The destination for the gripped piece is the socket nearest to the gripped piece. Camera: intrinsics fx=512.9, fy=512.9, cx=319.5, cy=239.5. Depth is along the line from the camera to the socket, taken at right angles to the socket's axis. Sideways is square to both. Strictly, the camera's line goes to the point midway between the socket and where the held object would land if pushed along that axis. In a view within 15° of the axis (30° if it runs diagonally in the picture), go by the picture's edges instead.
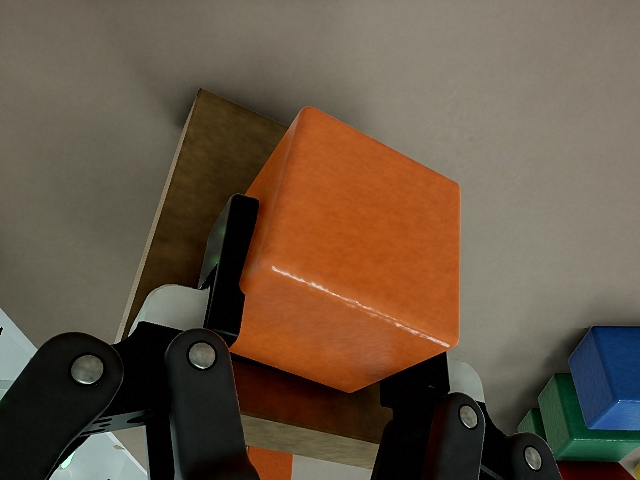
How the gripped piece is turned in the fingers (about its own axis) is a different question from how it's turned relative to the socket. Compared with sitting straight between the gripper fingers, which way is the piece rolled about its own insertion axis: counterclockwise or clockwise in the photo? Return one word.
clockwise
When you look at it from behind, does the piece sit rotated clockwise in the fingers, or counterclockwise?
clockwise
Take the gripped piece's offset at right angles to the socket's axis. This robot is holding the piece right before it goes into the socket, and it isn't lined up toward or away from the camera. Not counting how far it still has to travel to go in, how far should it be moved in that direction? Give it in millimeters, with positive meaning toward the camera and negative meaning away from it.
-3 mm
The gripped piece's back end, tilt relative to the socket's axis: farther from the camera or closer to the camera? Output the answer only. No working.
Closer
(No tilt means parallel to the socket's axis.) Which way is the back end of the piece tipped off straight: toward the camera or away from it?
The back end is tipped toward the camera.
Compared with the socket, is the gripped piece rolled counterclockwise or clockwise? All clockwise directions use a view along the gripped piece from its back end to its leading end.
Clockwise
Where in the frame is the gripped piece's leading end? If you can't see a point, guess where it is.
(292, 294)
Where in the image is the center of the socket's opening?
(292, 297)
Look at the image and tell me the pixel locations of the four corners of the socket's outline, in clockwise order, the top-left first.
(228, 208), (361, 256), (362, 393), (199, 352)
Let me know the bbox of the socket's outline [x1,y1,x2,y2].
[199, 208, 362, 393]
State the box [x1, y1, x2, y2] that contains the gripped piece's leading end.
[193, 201, 368, 395]
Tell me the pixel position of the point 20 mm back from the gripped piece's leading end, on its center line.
(323, 267)
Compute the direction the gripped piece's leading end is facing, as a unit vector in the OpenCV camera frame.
[-0.46, 0.45, 0.77]
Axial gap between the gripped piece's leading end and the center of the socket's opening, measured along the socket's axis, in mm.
4 mm
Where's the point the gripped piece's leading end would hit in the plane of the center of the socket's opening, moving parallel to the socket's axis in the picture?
(286, 300)
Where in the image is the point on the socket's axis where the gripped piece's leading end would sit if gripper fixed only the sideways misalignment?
(298, 291)
